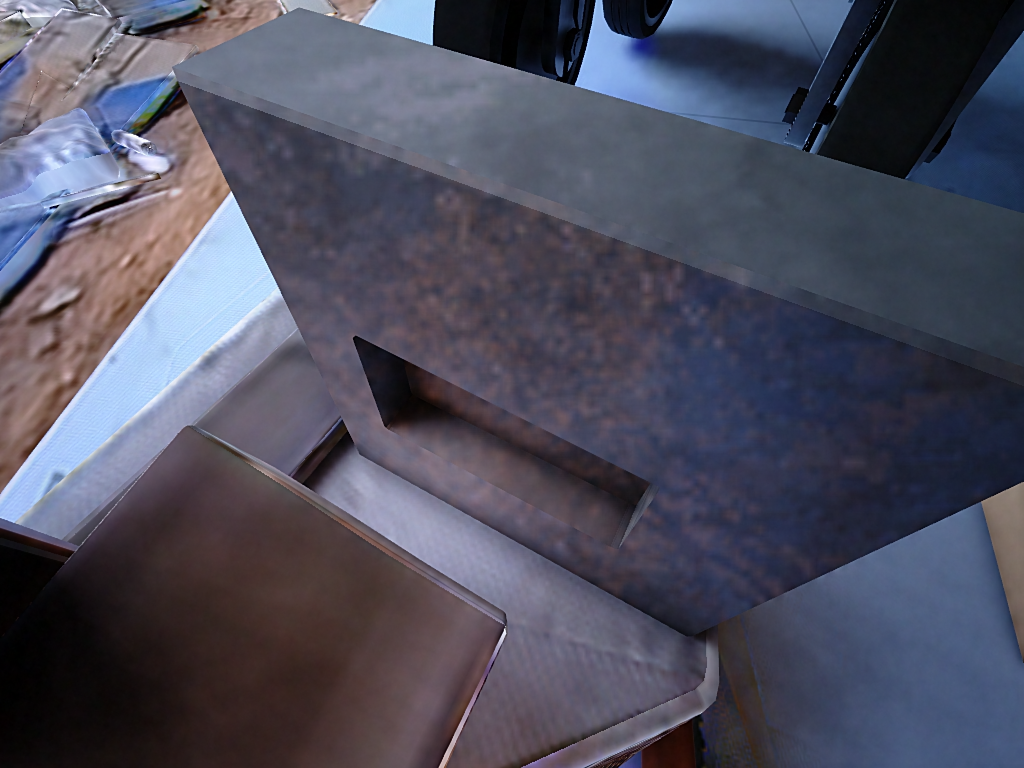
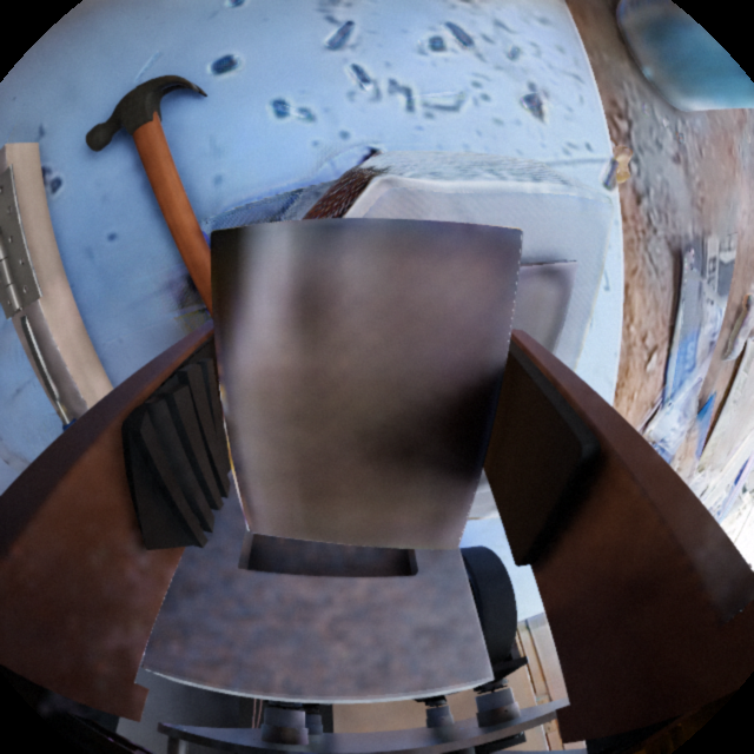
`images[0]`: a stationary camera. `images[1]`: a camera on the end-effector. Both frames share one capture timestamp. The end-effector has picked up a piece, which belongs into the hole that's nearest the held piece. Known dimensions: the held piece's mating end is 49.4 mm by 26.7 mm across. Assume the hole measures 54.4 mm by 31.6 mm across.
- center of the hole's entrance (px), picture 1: [493, 449]
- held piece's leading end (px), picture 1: [365, 522]
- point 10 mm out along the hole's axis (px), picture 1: [463, 495]
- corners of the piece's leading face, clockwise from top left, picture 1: [183, 418], [271, 465], [510, 606], [513, 613]
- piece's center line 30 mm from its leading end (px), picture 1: [227, 739]
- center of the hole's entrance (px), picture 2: [327, 535]
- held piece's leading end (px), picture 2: [356, 513]
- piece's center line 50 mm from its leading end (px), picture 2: [361, 311]
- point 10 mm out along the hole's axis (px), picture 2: [325, 518]
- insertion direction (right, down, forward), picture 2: [-0.07, 0.86, 0.50]
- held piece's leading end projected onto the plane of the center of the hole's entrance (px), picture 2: [354, 555]
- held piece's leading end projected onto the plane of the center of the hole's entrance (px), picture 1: [450, 406]
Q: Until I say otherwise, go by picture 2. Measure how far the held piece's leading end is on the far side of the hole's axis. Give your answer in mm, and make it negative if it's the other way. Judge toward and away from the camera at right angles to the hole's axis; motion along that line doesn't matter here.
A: -7.7
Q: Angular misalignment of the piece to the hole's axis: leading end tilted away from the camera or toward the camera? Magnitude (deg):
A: toward, 11°
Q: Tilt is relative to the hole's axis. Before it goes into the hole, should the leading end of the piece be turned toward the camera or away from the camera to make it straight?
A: away
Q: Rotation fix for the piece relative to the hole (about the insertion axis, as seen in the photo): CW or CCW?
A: CCW
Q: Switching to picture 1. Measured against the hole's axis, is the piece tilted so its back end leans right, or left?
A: right
